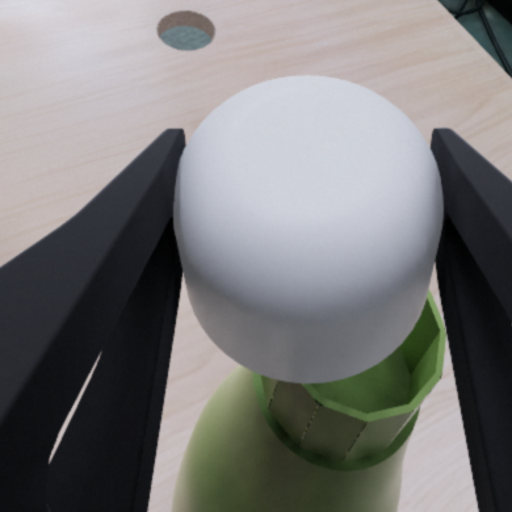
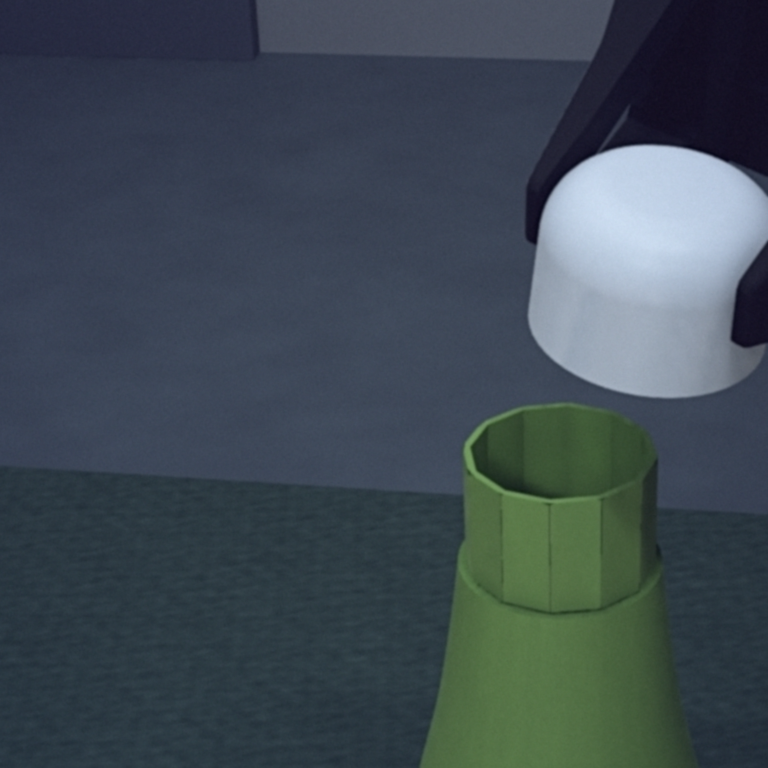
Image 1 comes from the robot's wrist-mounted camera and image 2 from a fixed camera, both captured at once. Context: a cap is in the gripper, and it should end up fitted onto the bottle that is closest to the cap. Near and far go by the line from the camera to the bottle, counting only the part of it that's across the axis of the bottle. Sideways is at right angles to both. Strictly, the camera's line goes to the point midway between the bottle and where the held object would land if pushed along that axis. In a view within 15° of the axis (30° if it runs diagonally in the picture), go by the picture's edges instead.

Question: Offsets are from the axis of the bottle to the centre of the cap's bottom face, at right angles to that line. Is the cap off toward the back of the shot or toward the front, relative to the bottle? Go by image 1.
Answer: Toward the front
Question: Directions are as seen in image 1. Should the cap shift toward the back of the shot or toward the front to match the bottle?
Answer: Toward the back
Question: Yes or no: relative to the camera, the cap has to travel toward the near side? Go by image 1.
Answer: No
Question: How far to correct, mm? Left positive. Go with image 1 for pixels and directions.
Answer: -14.4 mm
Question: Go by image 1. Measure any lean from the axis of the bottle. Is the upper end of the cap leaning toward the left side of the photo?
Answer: Yes
